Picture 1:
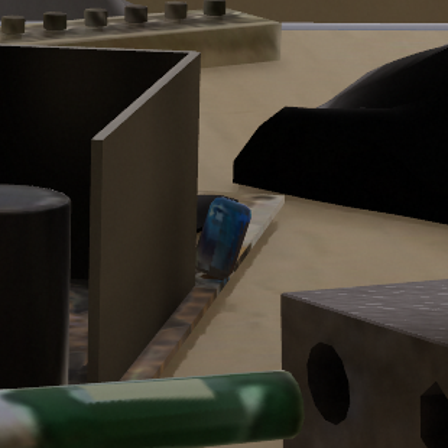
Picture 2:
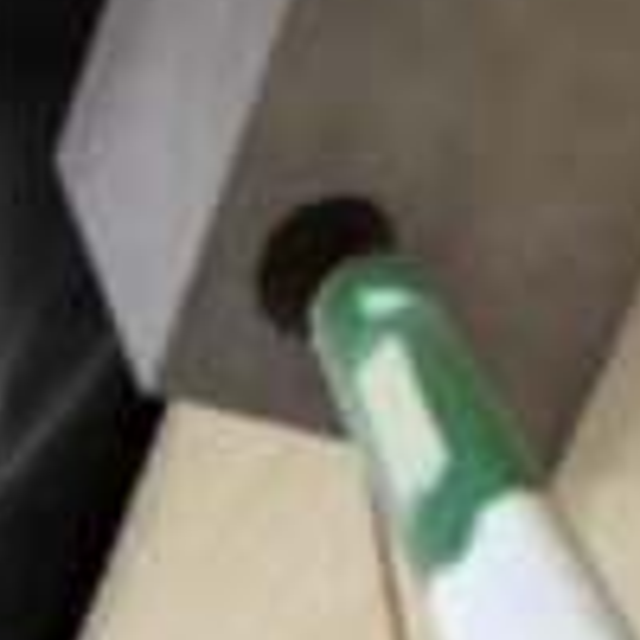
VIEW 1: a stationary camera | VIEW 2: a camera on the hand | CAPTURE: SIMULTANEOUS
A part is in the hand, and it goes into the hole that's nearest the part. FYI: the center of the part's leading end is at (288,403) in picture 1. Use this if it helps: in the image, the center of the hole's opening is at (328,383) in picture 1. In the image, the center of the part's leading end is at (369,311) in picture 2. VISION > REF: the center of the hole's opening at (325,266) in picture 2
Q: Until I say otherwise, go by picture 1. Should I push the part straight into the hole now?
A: No. Shift the part 2.2 mm toward the top of the picture. Then guide it straight in.
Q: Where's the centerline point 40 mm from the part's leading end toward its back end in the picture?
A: (8,428)
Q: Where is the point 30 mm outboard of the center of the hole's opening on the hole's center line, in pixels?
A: (120,403)
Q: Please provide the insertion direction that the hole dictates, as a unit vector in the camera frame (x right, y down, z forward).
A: [0.90, -0.05, 0.44]
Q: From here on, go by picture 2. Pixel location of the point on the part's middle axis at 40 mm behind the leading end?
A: (506,575)
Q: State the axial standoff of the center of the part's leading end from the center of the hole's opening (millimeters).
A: 5.9 mm
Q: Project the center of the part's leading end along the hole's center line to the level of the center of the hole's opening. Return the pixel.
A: (351,275)
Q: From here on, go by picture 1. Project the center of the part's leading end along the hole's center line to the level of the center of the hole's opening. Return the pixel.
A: (328,399)
